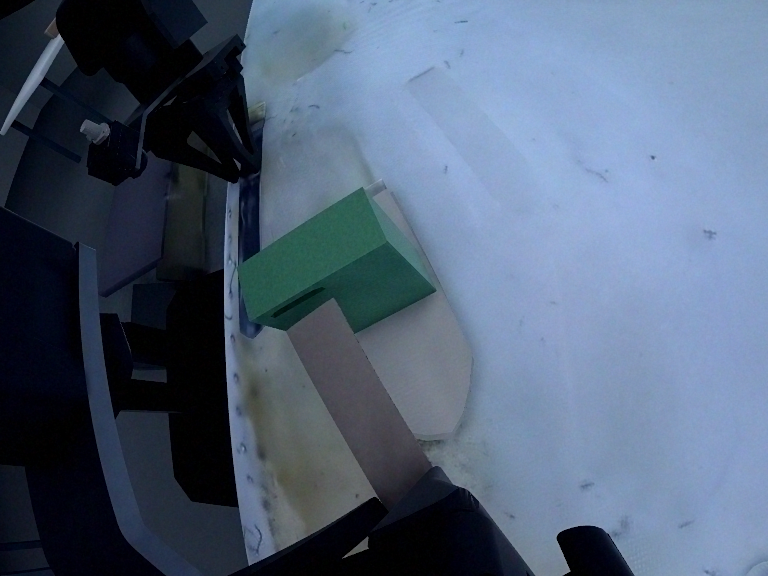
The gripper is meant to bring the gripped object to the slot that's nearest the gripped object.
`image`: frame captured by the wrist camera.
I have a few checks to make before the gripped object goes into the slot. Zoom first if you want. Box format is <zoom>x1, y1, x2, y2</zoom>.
<zoom>190, 170, 590, 570</zoom>
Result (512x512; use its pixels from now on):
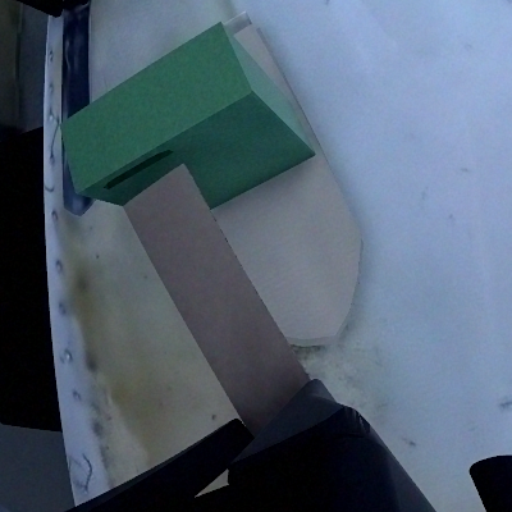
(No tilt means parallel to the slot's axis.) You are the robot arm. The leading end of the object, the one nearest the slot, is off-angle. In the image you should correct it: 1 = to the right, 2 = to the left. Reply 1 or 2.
1
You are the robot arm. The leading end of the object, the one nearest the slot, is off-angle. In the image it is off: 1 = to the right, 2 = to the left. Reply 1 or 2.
2
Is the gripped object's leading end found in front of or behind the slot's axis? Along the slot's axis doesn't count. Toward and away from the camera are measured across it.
In front
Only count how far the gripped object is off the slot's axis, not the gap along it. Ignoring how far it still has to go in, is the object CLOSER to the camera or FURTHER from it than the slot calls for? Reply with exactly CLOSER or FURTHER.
CLOSER
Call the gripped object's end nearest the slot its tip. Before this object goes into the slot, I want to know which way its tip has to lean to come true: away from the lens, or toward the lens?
Away from the lens
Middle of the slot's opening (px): (136, 169)
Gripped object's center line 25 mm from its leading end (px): (189, 254)
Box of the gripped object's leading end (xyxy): [122, 163, 184, 206]
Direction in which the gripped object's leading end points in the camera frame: [-0.50, -0.81, 0.30]
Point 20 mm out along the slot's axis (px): (153, 224)
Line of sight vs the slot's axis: 65 degrees
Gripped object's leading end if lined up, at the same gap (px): (144, 195)
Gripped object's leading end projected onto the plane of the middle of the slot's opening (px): (143, 158)
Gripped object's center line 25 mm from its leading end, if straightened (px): (177, 259)
